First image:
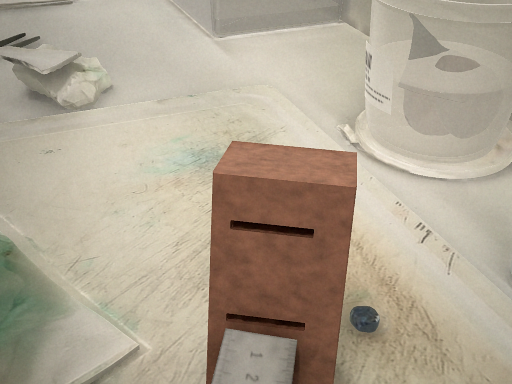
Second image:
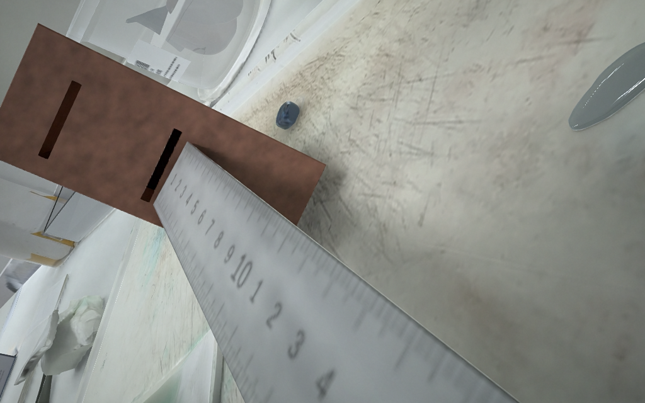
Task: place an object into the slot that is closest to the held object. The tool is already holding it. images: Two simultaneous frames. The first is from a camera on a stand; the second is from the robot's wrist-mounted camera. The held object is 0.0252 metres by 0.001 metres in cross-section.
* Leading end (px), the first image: (261, 334)
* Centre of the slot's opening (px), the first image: (265, 322)
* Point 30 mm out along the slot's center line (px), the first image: (252, 375)
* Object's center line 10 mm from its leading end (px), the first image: (257, 355)
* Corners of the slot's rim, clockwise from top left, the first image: (226, 313), (305, 323), (304, 331), (226, 321)
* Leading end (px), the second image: (171, 173)
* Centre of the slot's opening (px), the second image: (161, 165)
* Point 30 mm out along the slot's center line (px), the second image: (156, 176)
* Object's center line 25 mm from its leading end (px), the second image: (182, 188)
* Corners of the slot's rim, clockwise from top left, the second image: (173, 127), (182, 132), (149, 202), (140, 198)
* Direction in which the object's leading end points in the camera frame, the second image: [-0.38, -0.23, 0.90]
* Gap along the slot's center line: 1.7 mm
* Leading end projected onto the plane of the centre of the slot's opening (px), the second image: (171, 173)
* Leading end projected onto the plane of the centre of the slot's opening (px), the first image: (261, 332)
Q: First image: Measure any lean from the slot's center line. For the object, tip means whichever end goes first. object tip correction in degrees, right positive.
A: 2
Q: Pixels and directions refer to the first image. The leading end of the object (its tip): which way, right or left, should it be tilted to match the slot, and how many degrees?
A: Right, 2°
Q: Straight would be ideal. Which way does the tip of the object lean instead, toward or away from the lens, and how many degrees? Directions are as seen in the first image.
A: Toward the lens, 10°
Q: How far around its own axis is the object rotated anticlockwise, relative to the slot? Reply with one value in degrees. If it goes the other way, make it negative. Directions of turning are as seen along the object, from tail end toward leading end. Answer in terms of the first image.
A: -3
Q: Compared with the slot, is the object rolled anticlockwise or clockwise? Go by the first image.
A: Clockwise
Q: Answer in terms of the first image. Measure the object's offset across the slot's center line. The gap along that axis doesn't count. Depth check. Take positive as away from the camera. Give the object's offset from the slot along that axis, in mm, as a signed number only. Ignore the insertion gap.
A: +4.3
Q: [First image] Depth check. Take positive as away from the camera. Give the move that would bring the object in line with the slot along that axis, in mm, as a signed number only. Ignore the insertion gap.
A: -4.3
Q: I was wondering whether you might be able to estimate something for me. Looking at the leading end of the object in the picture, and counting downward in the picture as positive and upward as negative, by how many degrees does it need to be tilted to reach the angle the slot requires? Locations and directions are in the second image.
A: +4°
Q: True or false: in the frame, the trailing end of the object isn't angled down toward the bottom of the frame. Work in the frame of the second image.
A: False
